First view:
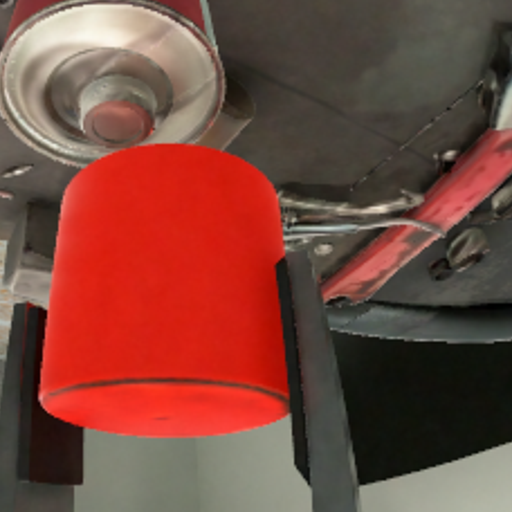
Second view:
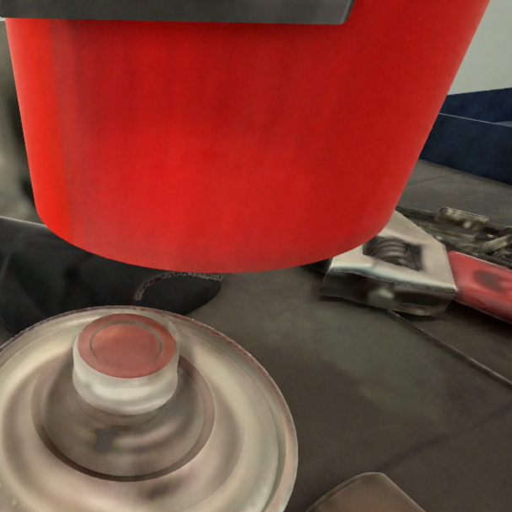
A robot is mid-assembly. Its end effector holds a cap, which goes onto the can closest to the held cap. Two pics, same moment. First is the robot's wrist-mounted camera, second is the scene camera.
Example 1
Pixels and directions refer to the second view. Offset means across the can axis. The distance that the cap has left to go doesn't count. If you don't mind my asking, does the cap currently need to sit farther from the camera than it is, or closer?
closer
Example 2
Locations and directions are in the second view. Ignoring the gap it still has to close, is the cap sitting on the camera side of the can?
No
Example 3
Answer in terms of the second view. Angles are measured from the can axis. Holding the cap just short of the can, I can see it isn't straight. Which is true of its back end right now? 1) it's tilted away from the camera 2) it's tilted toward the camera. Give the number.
2
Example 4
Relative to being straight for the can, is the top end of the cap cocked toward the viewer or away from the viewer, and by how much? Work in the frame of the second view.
Toward the viewer, 3°
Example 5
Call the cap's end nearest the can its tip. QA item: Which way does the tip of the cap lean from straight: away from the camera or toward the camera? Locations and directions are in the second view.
The tip leans 3° away from the camera.
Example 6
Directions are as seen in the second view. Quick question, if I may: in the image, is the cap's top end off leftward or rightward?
It is off 2° leftward.
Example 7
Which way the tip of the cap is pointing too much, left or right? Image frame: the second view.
It points too much to the right.
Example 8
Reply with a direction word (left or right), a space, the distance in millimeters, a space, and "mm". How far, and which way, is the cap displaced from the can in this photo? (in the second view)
right 10 mm
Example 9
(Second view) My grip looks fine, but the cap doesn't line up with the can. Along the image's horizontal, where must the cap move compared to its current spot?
To the left of it.
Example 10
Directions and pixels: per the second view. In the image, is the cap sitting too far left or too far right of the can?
Right
